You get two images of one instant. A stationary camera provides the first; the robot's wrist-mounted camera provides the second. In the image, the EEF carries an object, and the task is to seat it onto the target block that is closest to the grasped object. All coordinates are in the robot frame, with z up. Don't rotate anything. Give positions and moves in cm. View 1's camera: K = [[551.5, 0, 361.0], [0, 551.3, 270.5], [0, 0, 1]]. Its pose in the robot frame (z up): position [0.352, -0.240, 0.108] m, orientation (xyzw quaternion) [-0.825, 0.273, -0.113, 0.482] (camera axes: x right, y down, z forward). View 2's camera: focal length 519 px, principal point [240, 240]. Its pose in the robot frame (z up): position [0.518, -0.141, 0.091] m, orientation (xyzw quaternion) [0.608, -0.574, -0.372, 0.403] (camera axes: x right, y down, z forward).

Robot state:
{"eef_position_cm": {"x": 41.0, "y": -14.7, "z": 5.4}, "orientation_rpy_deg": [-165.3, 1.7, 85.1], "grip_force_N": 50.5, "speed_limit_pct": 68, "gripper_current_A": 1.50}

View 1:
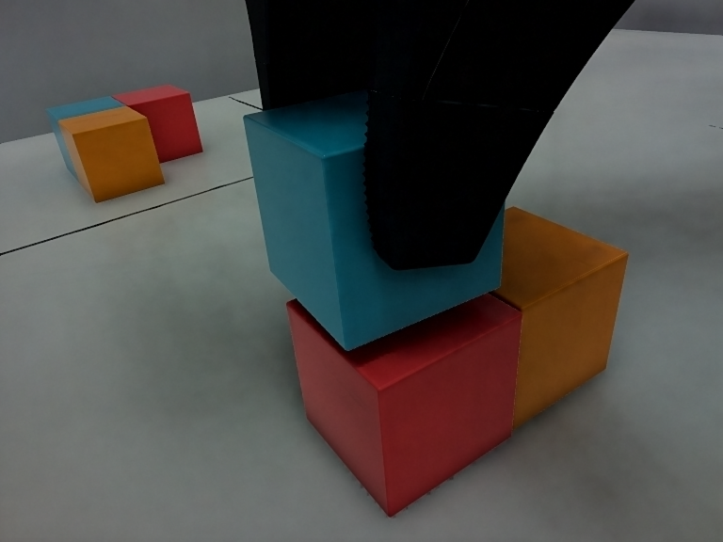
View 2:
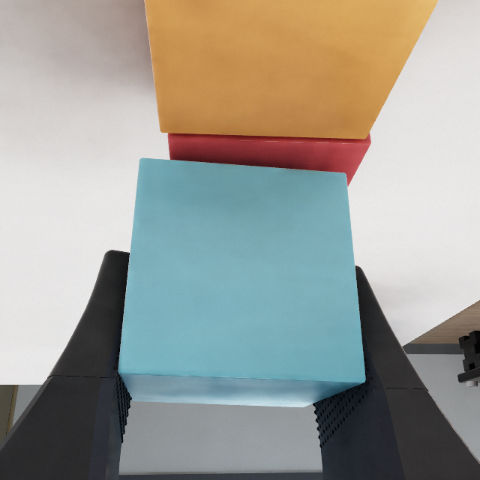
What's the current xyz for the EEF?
{"x": 41.0, "y": -14.7, "z": 5.4}

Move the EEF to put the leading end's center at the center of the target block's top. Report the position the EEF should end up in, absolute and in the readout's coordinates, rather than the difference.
{"x": 41.1, "y": -15.3, "z": 4.9}
